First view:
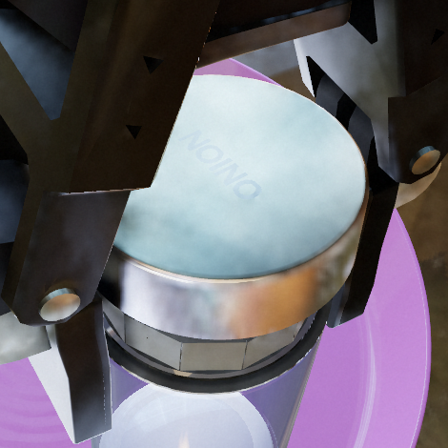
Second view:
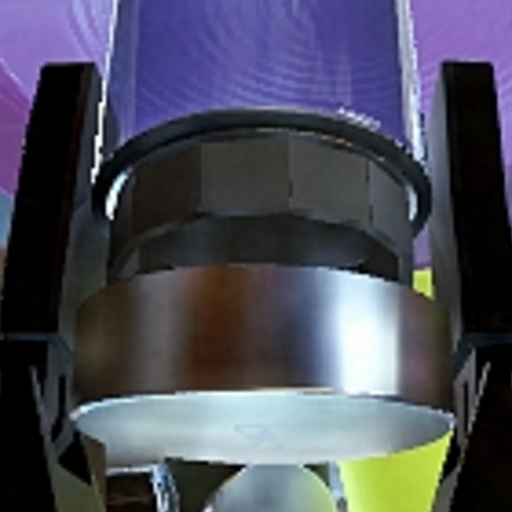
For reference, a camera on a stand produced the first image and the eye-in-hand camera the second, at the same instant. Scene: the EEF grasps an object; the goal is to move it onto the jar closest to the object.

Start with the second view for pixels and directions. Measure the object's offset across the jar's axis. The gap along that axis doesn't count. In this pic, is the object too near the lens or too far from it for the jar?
Too near
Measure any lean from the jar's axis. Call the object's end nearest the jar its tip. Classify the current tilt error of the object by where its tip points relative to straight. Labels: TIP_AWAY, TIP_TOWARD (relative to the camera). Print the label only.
TIP_TOWARD
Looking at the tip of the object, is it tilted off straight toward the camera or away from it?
Toward
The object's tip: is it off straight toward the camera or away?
Toward, by 7°.
